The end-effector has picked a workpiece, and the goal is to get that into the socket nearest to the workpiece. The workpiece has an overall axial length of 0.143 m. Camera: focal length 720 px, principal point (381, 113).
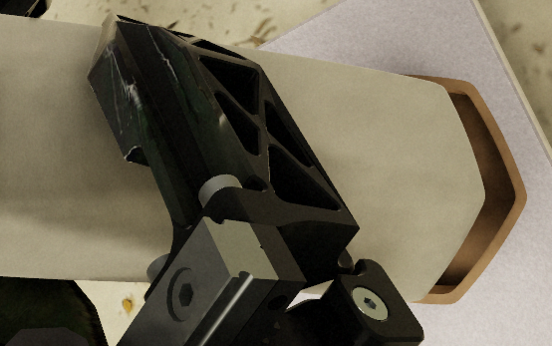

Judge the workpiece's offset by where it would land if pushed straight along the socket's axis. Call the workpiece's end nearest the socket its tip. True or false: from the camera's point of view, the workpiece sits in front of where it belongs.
False

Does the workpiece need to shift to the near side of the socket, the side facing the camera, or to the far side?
near

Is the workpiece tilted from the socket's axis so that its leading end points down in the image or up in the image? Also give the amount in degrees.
7° down

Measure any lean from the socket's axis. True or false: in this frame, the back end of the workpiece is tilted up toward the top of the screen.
True

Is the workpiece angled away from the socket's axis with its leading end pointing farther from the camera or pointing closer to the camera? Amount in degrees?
21° closer

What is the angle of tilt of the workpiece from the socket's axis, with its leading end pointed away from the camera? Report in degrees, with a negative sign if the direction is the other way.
-21
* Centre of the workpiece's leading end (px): (387, 186)
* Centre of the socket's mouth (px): (401, 186)
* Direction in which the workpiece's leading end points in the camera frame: [0.62, 0.15, 0.77]
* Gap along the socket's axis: 15 mm
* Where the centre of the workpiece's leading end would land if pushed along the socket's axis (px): (399, 185)
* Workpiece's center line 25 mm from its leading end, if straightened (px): (363, 188)
